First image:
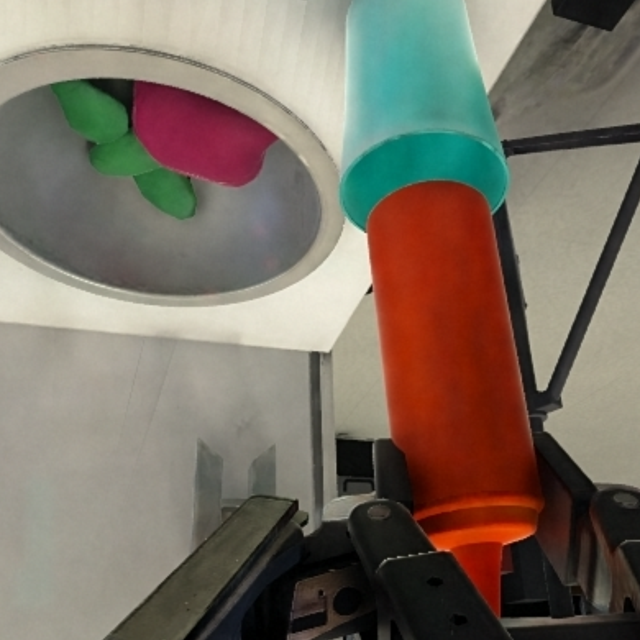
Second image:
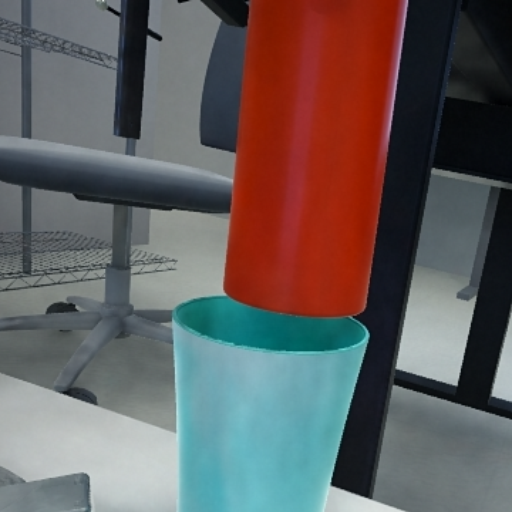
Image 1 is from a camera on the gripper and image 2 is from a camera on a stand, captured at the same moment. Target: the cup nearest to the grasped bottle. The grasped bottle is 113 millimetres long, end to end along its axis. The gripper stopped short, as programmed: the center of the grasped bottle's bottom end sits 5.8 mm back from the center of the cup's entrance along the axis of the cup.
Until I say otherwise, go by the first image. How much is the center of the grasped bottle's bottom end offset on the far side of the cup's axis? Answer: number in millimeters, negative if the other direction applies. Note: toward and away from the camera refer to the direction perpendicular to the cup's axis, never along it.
4.3

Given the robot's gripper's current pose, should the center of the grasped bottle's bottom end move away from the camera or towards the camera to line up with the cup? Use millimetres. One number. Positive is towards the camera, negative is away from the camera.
4.3

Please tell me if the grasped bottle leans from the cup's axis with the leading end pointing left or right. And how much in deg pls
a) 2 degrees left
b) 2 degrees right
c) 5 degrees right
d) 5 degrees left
a

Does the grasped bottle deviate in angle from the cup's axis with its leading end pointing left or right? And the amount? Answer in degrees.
Left, 2 degrees

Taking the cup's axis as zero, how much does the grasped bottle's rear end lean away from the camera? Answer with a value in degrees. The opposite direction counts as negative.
0
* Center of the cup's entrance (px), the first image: (423, 193)
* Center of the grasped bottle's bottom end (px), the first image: (427, 219)
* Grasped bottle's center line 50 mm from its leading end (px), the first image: (450, 378)
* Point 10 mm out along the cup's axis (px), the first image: (426, 223)
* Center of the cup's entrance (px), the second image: (276, 320)
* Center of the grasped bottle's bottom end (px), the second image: (296, 300)
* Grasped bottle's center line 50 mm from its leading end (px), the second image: (321, 93)
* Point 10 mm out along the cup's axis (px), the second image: (280, 282)
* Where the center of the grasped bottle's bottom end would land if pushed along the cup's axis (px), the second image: (293, 322)
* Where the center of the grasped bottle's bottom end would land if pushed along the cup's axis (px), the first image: (425, 203)

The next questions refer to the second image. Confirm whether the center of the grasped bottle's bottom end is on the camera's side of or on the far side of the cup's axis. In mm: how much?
Far side, 0.2 mm
